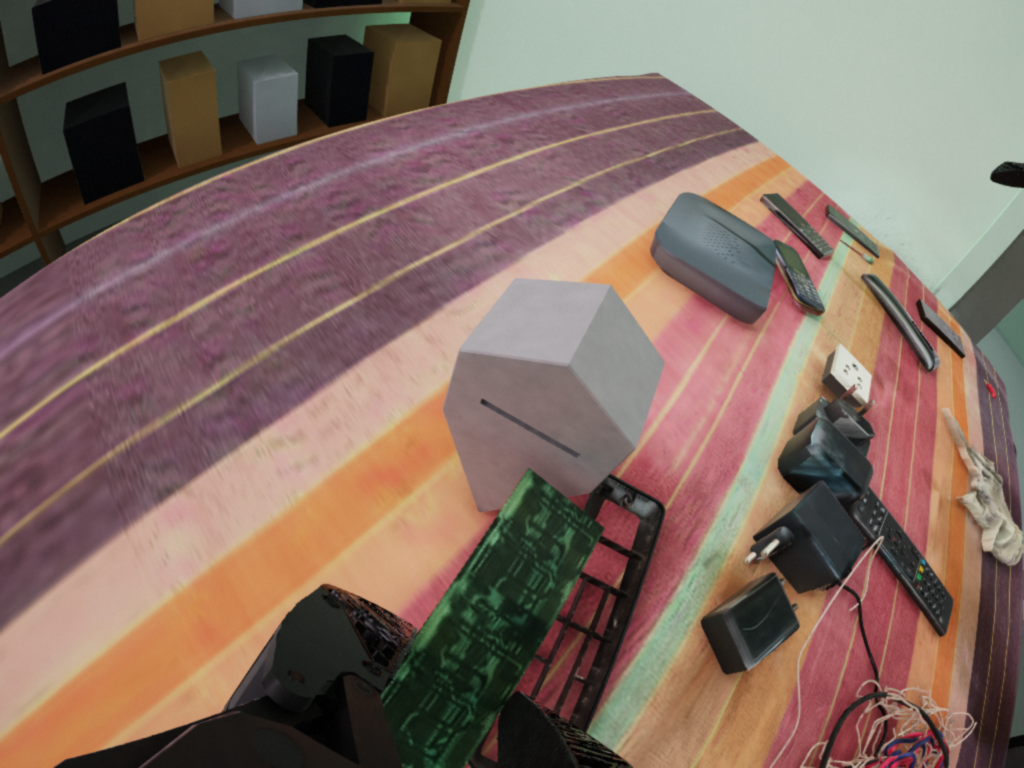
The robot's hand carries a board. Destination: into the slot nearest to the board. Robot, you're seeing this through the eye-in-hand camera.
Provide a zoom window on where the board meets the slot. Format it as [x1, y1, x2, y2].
[300, 258, 810, 768]
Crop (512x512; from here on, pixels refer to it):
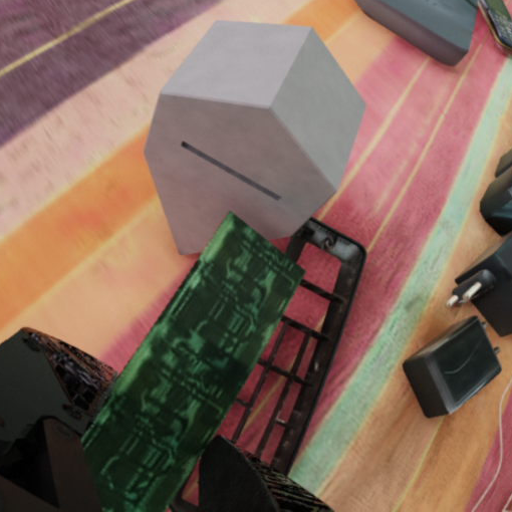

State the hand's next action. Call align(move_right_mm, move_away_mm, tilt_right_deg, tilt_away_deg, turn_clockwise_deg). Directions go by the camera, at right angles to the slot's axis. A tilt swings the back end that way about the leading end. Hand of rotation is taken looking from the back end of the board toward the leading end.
align(-24.8, -17.5, 4, -3, -13)

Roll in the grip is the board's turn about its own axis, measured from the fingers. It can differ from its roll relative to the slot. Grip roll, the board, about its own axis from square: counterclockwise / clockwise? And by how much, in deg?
clockwise, 9°

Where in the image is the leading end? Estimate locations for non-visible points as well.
(268, 241)

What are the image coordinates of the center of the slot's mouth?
(230, 171)

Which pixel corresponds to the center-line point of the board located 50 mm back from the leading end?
(203, 351)

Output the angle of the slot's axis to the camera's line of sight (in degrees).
56°

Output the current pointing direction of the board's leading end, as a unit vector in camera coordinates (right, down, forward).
[0.50, -0.67, 0.56]

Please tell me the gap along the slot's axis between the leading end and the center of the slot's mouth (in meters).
0.010 m

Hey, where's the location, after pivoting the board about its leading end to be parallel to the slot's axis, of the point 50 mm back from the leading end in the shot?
(214, 355)

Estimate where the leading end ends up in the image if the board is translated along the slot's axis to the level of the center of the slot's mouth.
(277, 221)

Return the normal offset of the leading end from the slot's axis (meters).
0.030 m
